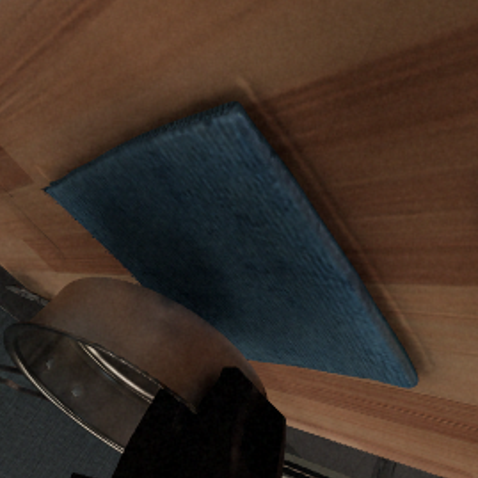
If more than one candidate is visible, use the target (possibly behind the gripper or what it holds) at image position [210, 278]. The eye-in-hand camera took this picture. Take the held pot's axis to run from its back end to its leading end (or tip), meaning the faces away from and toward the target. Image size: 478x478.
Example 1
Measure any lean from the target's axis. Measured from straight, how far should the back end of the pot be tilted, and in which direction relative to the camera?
9°, away from the camera
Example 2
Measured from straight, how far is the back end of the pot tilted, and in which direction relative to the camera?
9°, toward the camera
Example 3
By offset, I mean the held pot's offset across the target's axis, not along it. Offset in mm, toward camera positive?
-22.4 mm
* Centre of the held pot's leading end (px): (160, 356)
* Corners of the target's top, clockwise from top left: (41, 189), (223, 88), (421, 390), (204, 354)
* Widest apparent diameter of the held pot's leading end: 230 px
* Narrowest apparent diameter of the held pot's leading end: 96 px
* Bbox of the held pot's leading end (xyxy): [68, 273, 267, 422]
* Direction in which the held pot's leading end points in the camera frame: [0.49, -0.70, 0.52]
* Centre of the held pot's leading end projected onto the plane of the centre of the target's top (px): (196, 299)
